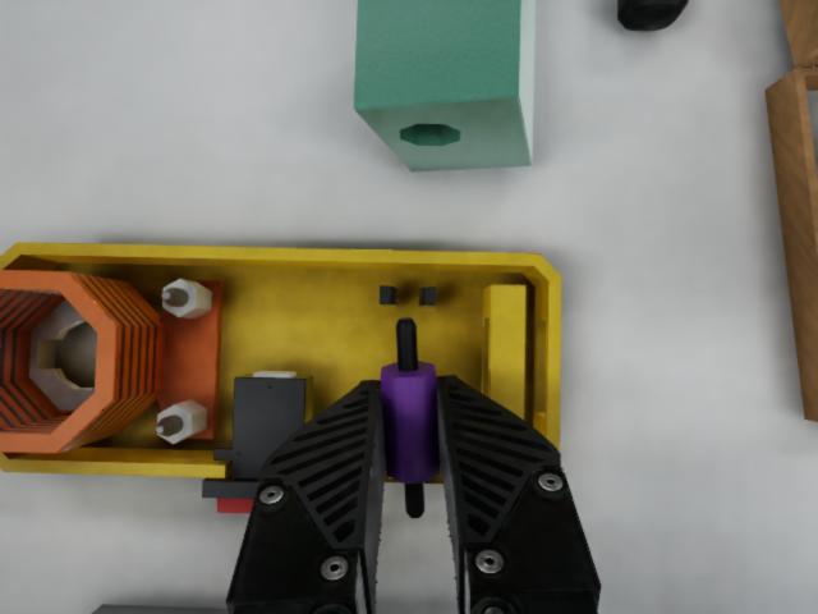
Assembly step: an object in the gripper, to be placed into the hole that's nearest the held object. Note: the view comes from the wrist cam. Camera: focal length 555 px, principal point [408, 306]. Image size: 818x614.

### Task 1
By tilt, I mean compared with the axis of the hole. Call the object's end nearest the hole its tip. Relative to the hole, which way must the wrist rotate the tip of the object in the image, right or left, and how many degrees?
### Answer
Right, 4 degrees

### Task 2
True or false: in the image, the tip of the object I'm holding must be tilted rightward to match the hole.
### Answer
True

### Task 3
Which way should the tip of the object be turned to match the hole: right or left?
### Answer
Right

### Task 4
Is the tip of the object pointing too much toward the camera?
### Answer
Yes

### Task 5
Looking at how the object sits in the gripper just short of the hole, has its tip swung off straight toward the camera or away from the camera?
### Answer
Its tip has swung 14° toward the camera.

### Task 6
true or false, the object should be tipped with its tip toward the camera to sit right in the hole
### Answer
false

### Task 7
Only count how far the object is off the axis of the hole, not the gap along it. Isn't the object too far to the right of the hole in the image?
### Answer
No
